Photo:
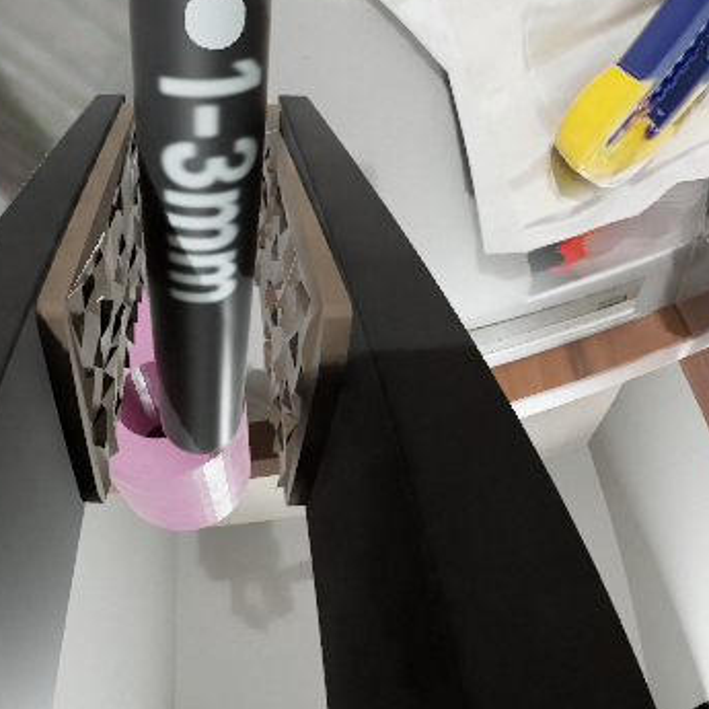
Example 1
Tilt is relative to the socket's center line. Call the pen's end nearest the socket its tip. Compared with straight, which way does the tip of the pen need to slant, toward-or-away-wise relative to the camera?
Away from the camera
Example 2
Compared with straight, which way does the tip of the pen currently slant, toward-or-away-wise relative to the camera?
Toward the camera
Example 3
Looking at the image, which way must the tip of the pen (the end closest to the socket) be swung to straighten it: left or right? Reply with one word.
right
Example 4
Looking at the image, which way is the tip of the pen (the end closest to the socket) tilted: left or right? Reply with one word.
left
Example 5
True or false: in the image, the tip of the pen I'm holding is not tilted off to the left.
False
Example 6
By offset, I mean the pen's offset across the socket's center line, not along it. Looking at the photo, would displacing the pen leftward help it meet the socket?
Yes
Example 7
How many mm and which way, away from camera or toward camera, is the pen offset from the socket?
9.9 mm toward the camera.
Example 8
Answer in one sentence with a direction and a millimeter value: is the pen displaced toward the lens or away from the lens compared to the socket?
It is displaced 9.9 mm toward the lens.
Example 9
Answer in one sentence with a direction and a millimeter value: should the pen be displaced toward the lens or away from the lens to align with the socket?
It should be displaced 9.9 mm away from the lens.
